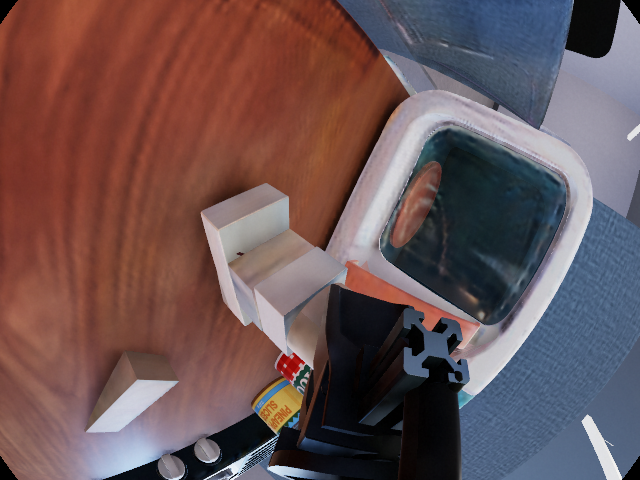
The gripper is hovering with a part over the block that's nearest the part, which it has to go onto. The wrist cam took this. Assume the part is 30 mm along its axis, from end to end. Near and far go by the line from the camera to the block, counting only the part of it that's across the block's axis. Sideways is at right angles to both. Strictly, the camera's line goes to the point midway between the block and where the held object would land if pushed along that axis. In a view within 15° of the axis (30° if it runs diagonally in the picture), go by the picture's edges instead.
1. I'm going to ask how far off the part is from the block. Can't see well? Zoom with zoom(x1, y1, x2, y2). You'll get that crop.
zoom(200, 200, 390, 390)
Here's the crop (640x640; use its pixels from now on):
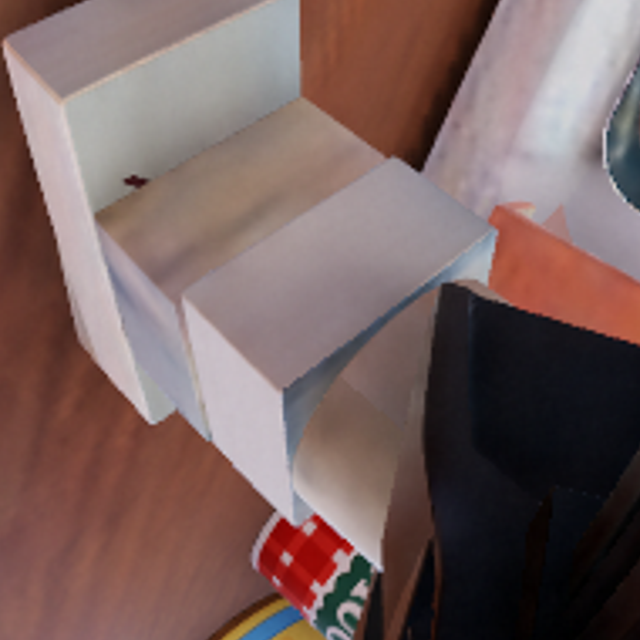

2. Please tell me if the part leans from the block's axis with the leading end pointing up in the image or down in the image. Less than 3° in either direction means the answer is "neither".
neither

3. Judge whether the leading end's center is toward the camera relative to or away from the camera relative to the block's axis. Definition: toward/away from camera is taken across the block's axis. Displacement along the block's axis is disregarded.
toward

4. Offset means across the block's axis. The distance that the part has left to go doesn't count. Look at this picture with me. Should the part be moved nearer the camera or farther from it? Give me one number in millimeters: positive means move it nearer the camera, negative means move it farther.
-2.5 mm

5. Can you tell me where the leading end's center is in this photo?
(394,392)

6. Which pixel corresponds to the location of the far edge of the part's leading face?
(425,418)

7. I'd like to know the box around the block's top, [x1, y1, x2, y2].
[281, 226, 501, 531]

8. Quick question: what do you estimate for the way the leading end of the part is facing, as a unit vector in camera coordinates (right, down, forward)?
[-0.72, -0.49, 0.49]

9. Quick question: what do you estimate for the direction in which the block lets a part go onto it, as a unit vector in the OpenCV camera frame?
[-0.71, -0.50, 0.50]

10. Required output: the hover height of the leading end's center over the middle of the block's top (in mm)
1.1 mm

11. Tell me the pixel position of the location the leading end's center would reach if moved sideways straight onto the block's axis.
(400,397)

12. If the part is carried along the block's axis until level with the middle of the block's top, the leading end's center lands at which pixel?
(386,385)
